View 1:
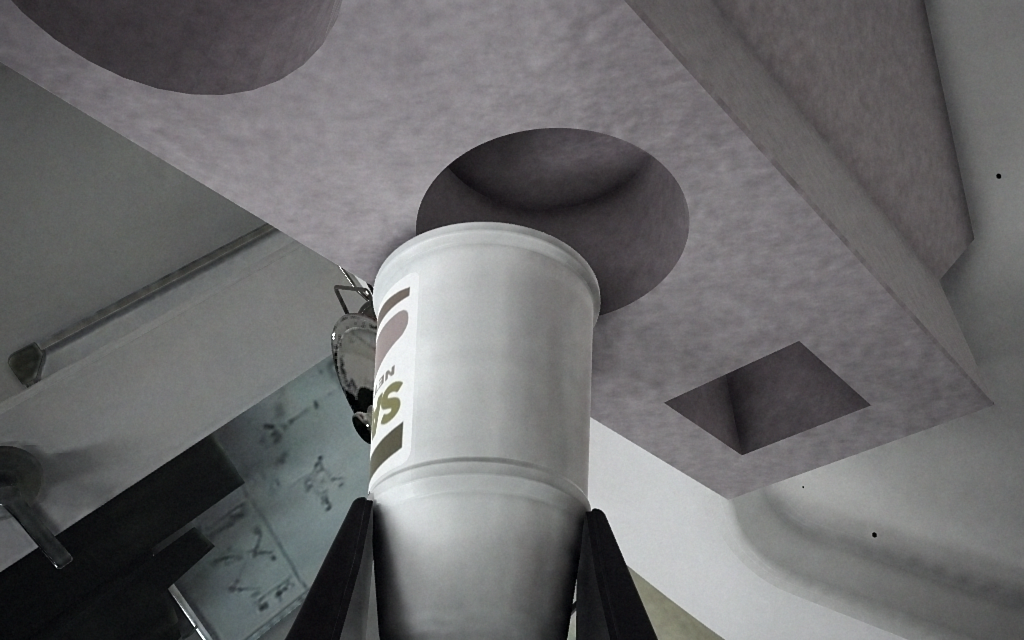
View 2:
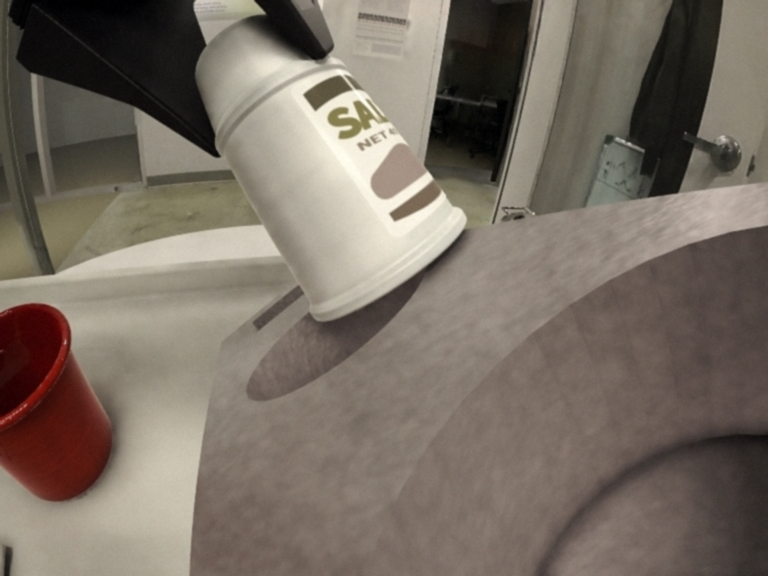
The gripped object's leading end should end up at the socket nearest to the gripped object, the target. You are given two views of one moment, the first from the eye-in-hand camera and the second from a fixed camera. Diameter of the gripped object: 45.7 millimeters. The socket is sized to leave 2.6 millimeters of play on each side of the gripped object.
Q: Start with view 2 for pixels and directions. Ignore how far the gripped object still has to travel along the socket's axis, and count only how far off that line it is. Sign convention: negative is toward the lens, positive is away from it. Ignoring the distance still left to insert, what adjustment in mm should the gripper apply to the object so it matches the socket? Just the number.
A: -9
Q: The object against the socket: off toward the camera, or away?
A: away
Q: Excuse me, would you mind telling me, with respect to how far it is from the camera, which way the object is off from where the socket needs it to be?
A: Too far from the camera
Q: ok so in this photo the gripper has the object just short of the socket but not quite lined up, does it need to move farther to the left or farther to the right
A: farther to the left
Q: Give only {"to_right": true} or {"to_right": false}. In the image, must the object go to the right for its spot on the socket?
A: {"to_right": false}
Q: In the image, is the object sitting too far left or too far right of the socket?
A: Right
